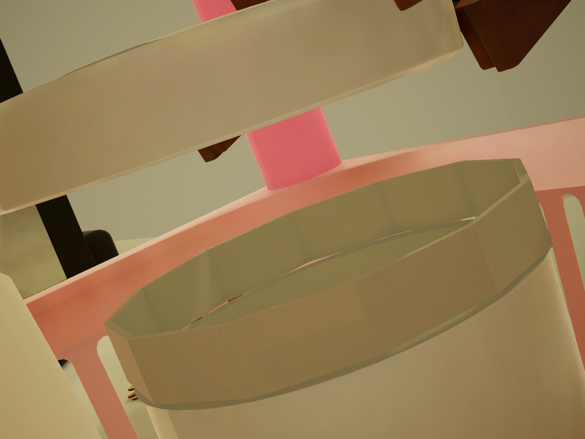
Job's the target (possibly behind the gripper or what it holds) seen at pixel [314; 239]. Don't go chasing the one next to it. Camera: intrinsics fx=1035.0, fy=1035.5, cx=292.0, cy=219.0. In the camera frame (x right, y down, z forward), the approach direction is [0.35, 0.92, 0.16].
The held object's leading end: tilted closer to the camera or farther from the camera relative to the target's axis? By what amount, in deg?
3 degrees closer
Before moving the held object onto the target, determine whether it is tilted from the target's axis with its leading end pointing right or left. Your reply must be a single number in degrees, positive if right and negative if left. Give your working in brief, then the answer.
Leading end at (225, 136)
10 mm back along its center line: (206, 82)
If it were straight, that would be at (204, 83)
The difference has a component of 1.7 px right
At about 5.68 px/mm, that's 1.7 / 5.68 = 0.3 mm
Its top leans asin(0.3 / 10) = 2° that way, so its leading end points left
Answer: -2
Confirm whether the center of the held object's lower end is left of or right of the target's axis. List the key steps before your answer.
Leading end at (225, 136), target at (314, 239)
Gap along the axis ≈ 23.5 mm
Pushed straight on, it lands at (272, 257)
Its miss has a component of 45.1 px left
Scale that way ≈ 5.5 px/mm
Offset = 45.1 / 5.5 = 8.2 mm
Answer: left
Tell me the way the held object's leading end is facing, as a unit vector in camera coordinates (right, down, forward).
[0.33, 0.94, 0.12]
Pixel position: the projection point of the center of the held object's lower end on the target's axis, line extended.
(268, 119)
